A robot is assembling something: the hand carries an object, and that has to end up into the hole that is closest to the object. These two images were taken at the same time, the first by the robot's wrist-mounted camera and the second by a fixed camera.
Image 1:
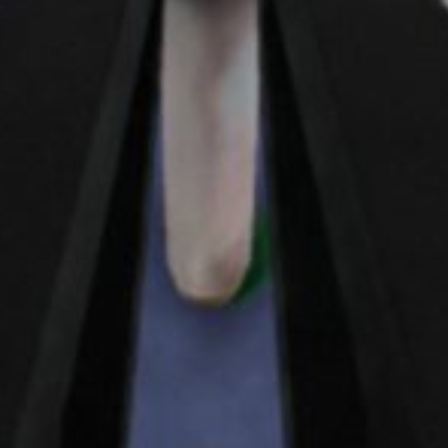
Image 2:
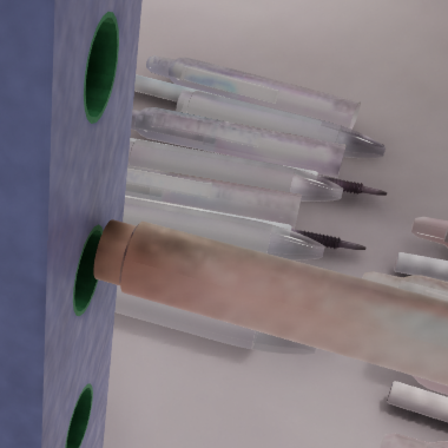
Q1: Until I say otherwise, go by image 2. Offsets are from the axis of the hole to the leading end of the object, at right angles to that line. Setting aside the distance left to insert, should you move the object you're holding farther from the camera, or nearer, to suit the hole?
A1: Farther

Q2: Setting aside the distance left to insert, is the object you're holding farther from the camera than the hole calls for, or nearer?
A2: Nearer

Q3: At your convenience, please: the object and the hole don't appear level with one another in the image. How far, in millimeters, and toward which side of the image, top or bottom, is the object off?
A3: Toward the top, 3.6 mm

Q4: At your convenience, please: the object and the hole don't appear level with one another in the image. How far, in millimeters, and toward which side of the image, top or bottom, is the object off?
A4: Toward the top, 3.6 mm

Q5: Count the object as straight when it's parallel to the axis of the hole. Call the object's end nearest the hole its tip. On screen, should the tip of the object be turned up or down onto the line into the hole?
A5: down

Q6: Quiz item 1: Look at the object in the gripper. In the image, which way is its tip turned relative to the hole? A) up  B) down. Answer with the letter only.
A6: A

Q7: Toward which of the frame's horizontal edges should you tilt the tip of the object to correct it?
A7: Toward the bottom edge
